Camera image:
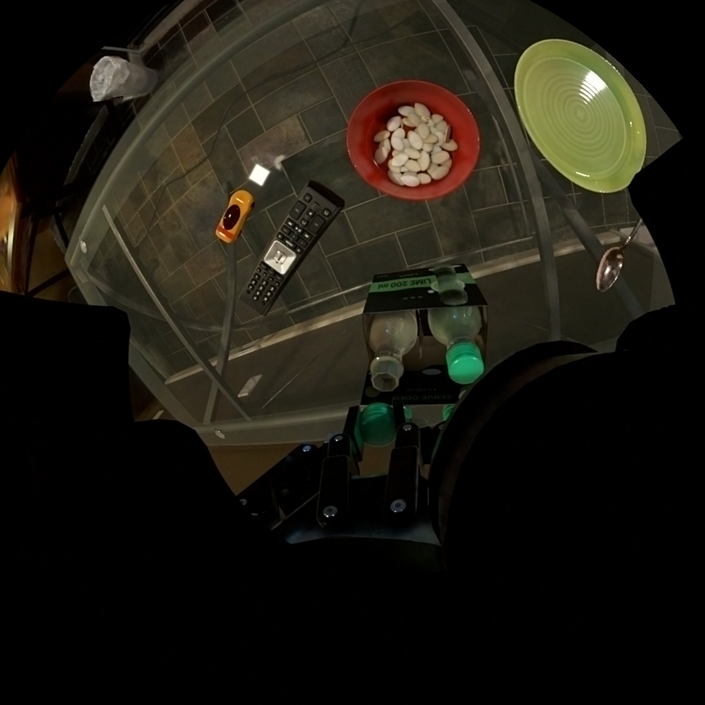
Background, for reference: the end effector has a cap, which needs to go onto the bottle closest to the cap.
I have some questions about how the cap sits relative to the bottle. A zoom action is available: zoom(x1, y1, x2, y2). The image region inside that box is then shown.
zoom(300, 340, 410, 450)
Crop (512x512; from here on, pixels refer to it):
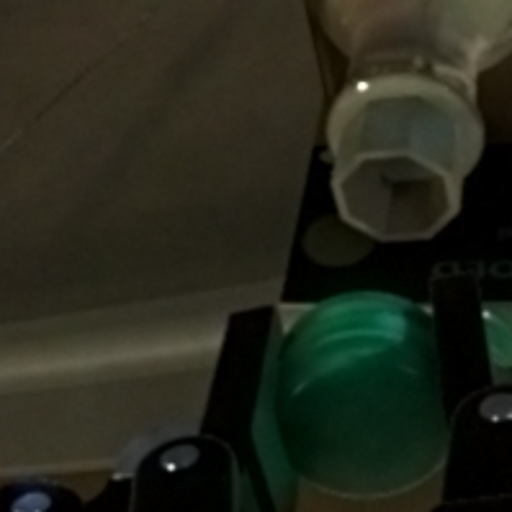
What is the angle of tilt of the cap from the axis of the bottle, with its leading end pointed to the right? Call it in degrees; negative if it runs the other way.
-5
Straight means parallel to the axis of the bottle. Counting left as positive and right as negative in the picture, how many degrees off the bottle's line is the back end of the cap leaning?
-5°
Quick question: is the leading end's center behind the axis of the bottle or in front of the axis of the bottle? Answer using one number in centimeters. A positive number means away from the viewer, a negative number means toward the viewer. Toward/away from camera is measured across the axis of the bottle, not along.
0.8
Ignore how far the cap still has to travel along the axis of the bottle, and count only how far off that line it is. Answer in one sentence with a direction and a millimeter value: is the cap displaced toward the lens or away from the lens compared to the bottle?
It is displaced 8 mm away from the lens.
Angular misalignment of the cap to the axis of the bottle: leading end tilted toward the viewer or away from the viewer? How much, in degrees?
away, 17°
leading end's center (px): (365, 364)
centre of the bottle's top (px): (395, 196)
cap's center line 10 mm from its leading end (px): (364, 403)
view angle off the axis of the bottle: 43°
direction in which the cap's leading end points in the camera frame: [0.09, -0.35, 0.93]
